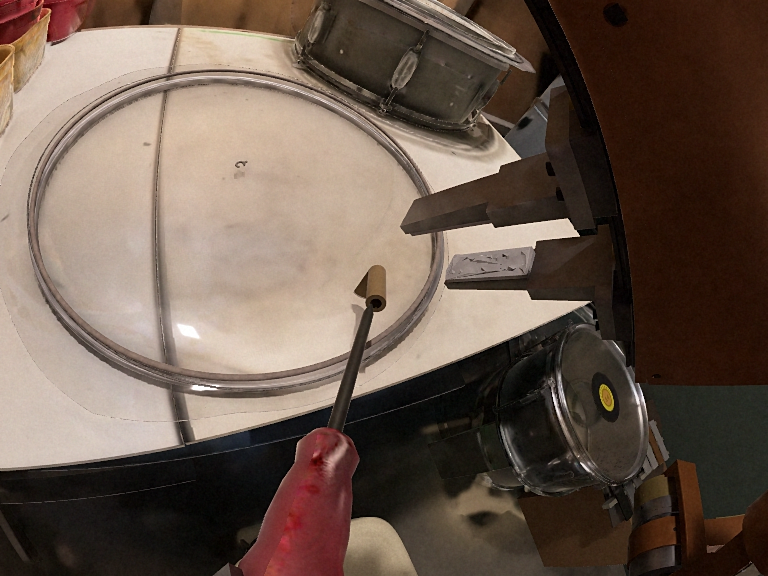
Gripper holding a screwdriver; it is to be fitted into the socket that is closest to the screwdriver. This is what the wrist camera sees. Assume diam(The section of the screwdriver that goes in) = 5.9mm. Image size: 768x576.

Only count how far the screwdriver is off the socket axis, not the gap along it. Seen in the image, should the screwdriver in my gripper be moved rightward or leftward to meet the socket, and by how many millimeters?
Rightward, 2.8 mm

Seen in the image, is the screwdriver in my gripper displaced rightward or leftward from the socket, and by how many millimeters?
Leftward, 2.8 mm

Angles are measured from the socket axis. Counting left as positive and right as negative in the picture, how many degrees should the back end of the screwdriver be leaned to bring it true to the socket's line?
-7°

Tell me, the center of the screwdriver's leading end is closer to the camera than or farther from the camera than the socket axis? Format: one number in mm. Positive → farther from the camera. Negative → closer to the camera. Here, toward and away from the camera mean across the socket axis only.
-0.6

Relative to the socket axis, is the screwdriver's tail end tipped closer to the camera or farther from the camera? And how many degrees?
farther, 1 degree

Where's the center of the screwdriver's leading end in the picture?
(370, 304)

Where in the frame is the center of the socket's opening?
(375, 303)

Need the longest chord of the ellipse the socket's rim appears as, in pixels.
12 px

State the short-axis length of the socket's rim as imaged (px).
10 px

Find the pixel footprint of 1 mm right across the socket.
1.7

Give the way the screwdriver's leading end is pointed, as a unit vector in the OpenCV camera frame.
[0.12, -0.49, 0.87]

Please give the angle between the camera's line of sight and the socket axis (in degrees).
32 degrees

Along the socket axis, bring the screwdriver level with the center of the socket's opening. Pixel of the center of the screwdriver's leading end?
(371, 302)

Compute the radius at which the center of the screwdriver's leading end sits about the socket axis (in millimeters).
2.9 mm
